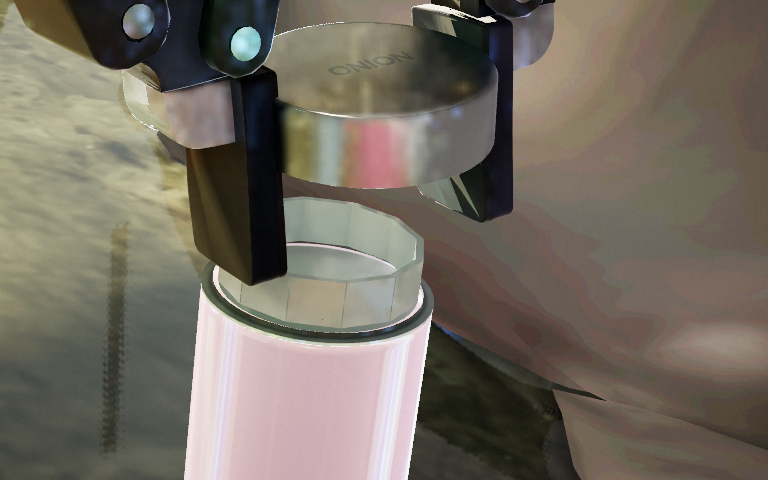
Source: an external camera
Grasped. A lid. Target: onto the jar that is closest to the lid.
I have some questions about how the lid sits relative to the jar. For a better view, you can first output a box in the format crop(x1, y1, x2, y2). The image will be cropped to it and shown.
crop(180, 0, 650, 470)
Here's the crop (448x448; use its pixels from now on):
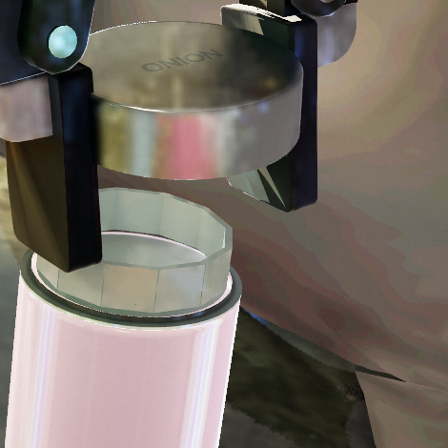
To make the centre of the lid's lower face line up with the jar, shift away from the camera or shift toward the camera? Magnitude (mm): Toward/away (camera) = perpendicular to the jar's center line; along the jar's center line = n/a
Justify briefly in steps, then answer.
Lower end at [179, 127], jar at [137, 226]
Gap along the axis ≈ 24.0 mm
Pushed straight on, it lands at [164, 247]
Its miss has a component of 17.6 px toward the camera
Scale that way ≈ 2.17 px/mm
Offset = 17.6 / 2.17 = 8.1 mm
So: 8.1 mm away
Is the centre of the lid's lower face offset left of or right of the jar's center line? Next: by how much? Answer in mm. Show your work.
Lower end at [179, 127], jar at [137, 226]
Gap along the axis ≈ 24.0 mm
Pushed straight on, it lands at [164, 247]
Its miss has a component of 28.8 px right
Scale that way ≈ 5.3 px/mm
Offset = 28.8 / 5.3 = 5.4 mm
So: 5.4 mm right
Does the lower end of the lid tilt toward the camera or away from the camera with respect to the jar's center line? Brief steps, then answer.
Lower end at [179, 127]
10 mm back along its center line: [180, 76]
If it were straight, that would be at [186, 75]
The difference has a component of 1.3 px toward the camera
At about 1.79 px/mm, that's 1.3 / 1.79 = 0.7 mm
Its top leans asin(0.7 / 10) = 4° that way, so its lower end points away from the camera
So: away
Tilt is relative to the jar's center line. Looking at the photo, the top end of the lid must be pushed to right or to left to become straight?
right
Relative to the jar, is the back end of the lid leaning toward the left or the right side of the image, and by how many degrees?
Toward the left side, 5 degrees
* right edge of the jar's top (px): [235, 238]
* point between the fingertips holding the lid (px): [166, 231]
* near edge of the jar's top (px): [131, 268]
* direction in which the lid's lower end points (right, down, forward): [-0.03, 0.88, 0.47]
